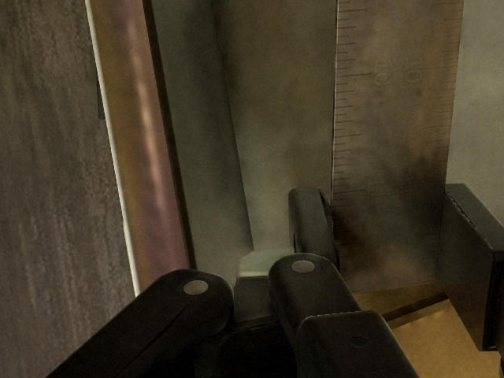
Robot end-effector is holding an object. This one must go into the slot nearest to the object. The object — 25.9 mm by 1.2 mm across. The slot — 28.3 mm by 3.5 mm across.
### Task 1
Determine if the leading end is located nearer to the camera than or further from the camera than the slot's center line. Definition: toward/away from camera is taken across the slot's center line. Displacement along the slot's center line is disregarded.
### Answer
Nearer
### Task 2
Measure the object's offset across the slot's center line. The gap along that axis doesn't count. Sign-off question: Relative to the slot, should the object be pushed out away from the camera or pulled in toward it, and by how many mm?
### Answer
Out away from the camera, 4 mm
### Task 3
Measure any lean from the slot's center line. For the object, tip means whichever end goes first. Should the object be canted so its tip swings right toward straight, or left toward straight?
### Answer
Right
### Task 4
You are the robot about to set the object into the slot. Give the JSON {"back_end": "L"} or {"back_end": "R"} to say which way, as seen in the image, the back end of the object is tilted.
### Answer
{"back_end": "R"}
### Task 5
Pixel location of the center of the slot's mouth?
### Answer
x=424, y=303
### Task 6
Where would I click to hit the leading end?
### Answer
x=381, y=289
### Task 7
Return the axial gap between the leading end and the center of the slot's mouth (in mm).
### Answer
9
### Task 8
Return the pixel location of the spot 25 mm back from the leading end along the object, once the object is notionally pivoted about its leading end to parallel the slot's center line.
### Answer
x=357, y=195
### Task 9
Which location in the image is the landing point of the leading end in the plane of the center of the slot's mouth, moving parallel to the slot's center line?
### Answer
x=390, y=320
